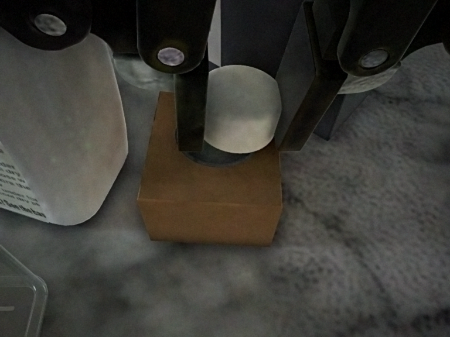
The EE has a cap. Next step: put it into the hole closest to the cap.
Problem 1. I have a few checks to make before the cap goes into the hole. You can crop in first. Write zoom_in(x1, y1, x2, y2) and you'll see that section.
zoom_in(150, 50, 330, 230)
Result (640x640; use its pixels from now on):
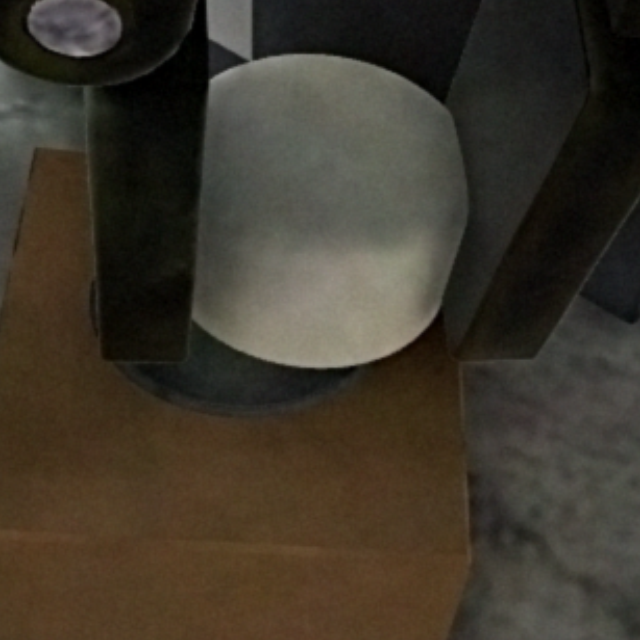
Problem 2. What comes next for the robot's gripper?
Tilt the cap's rear end 4.8° left, pivoting on its lower end. Move the cap 0.5 cm left and 0.1 cm to the far side. Then push it straight in.
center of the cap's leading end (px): x=304, y=261
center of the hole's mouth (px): x=243, y=298
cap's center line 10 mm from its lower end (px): x=320, y=179
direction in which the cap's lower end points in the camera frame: [-0.11, 0.57, 0.81]
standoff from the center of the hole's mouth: 0.7 cm
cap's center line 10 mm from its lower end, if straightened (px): x=310, y=179
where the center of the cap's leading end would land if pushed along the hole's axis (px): x=301, y=309
